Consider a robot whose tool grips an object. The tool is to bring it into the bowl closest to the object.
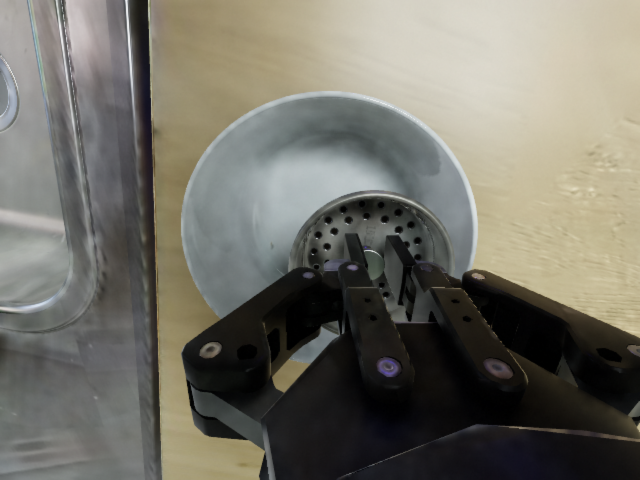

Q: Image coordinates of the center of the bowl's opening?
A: [324, 251]
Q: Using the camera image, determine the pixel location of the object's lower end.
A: [365, 253]
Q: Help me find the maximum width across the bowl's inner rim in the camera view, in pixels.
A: 288 px
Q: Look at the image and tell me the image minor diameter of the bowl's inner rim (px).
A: 264 px
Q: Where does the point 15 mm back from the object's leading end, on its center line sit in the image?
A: [368, 265]
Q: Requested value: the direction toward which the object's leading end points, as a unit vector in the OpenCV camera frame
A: [0.04, -0.37, 0.93]
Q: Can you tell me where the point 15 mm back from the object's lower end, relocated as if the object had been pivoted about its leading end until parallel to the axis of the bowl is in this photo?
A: [367, 265]
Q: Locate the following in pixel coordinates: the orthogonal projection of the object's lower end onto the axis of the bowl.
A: [323, 260]
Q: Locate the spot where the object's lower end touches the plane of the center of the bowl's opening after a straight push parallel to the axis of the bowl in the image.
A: [364, 244]
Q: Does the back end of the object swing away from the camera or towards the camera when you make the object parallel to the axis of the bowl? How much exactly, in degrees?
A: towards, 0.2°
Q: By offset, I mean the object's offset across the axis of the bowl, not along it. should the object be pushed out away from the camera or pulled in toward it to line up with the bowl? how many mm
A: pushed out away from the camera, 4.5 mm
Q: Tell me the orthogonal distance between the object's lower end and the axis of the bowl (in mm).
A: 24.3 mm
